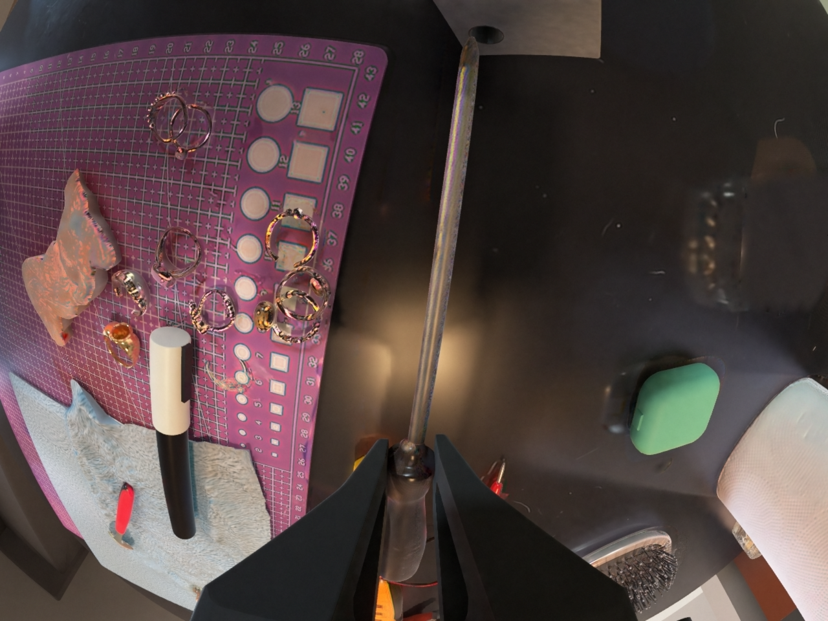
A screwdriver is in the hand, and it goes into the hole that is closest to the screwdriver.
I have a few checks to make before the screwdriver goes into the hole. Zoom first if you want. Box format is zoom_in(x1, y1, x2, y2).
zoom_in(370, 0, 560, 190)
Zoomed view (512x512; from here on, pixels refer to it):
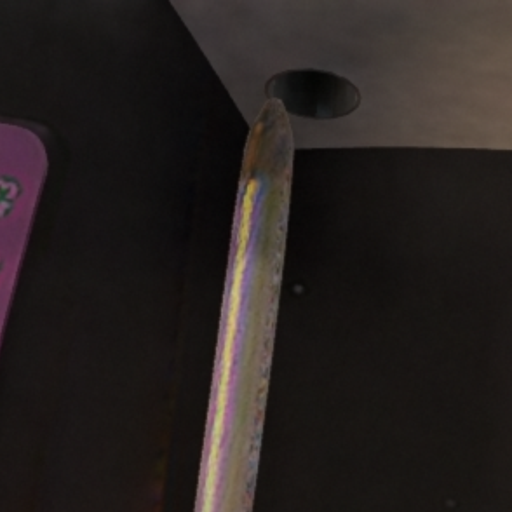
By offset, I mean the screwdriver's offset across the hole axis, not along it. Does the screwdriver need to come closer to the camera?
No.
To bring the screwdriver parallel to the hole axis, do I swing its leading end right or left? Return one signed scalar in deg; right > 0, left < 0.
-2
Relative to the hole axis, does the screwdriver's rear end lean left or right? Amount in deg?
2° left
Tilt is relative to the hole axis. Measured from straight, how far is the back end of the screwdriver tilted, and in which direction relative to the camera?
13°, away from the camera
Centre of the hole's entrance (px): (312, 94)
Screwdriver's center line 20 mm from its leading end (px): (243, 330)
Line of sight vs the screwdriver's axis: 68°
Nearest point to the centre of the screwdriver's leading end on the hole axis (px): (309, 138)
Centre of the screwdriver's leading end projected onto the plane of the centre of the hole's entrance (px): (279, 54)
